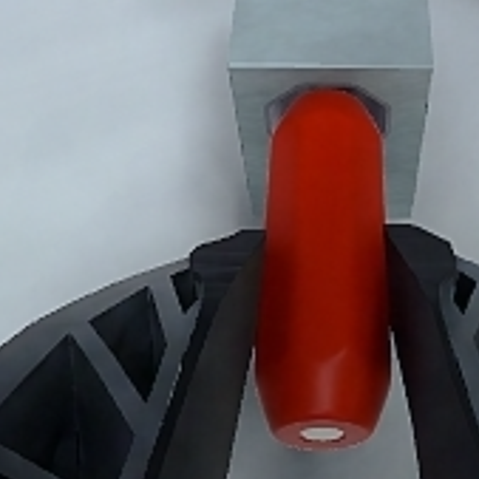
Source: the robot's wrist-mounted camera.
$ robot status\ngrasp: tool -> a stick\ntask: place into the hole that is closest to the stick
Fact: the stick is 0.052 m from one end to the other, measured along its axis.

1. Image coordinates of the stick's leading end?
(327, 112)
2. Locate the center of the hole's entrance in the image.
(328, 121)
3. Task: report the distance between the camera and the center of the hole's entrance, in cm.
14.6 cm
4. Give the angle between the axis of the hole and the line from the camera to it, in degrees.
56°
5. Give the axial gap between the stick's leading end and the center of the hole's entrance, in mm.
1.9 mm
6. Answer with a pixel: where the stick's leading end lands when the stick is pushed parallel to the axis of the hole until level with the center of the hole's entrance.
(327, 102)
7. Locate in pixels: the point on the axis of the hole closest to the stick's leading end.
(328, 130)
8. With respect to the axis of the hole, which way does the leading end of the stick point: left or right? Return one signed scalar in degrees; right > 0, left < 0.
0
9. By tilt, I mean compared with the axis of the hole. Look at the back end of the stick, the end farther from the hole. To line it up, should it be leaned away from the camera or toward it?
Away
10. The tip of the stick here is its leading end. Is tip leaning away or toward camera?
away
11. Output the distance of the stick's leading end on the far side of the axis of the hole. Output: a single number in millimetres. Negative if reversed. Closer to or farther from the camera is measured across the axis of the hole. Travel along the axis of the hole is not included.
-5.6
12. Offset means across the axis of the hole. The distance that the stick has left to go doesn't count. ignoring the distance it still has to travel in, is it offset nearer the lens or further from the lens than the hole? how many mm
nearer the lens, 5.6 mm
